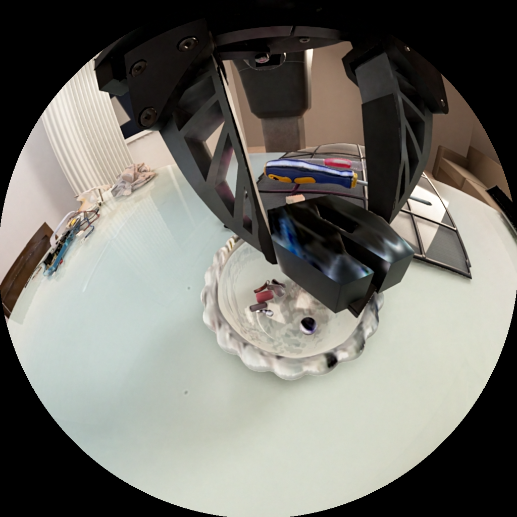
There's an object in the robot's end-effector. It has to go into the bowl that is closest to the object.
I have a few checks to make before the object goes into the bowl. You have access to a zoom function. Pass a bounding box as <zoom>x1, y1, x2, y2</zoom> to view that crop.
<zoom>100, 120, 420, 440</zoom>
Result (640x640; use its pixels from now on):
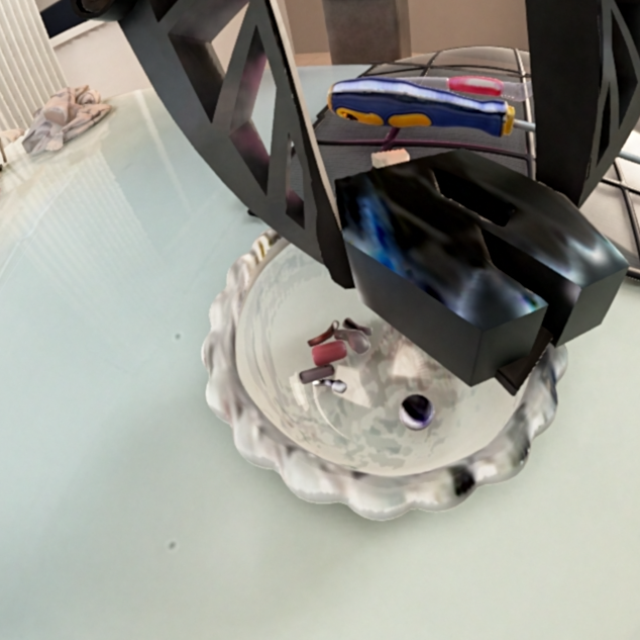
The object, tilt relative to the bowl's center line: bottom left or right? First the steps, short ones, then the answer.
Bottom at [465, 277]
10 mm back along its center line: [470, 242]
If it were straight, that would be at [473, 243]
The difference has a component of 2.4 px left
At about 5.0 px/mm, that's 2.4 / 5.0 = 0.5 mm
Its top leans asin(0.5 / 10) = 3° that way, so its bottom points right
Final answer: right
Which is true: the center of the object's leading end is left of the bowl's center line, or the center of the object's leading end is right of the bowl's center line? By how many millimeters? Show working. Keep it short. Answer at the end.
Bottom at [465, 277], bowl at [386, 305]
Gap along the axis ≈ 8.5 mm
Pushed straight in, it lands at [459, 301]
Its miss has a component of 72.6 px right
Scale that way ≈ 4.3 px/mm
Offset = 72.6 / 4.3 = 16.9 mm
Final answer: 16.9 mm right
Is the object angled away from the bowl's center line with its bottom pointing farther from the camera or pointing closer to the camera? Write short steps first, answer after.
If it were straight, the object would be seen about 42° from end-on
It's seen about 44° from end-on
Its top leans 44 - 42 = 2° farther from the camera, so its bottom points closer to the camera
Final answer: closer
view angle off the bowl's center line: 36 degrees
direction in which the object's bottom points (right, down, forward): [0.18, 0.69, 0.70]
